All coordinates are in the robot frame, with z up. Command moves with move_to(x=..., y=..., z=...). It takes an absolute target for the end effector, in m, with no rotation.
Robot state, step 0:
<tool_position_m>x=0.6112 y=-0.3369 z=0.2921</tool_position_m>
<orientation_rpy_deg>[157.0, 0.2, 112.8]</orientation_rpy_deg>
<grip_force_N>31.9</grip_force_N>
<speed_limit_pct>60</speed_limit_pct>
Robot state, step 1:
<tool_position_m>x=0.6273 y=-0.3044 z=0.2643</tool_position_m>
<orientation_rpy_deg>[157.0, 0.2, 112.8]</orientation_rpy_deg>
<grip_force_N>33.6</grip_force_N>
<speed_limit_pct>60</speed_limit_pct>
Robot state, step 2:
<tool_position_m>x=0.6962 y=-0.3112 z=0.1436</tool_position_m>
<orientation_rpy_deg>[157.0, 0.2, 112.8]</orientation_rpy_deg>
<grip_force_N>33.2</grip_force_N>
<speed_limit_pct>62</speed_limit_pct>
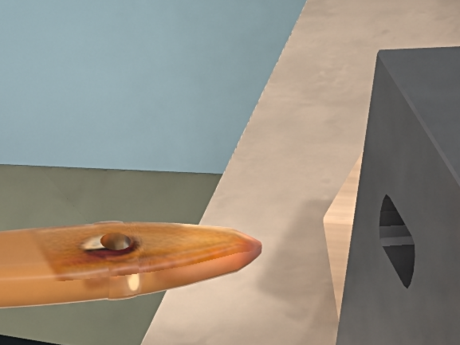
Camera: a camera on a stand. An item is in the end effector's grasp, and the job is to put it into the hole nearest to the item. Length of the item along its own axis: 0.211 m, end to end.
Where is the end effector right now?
x=0.6962 y=-0.3112 z=0.1436
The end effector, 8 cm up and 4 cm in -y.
move_to(x=0.6962, y=-0.3512, z=0.2236)
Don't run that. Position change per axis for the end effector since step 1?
x=0.0689 y=-0.0068 z=-0.1207
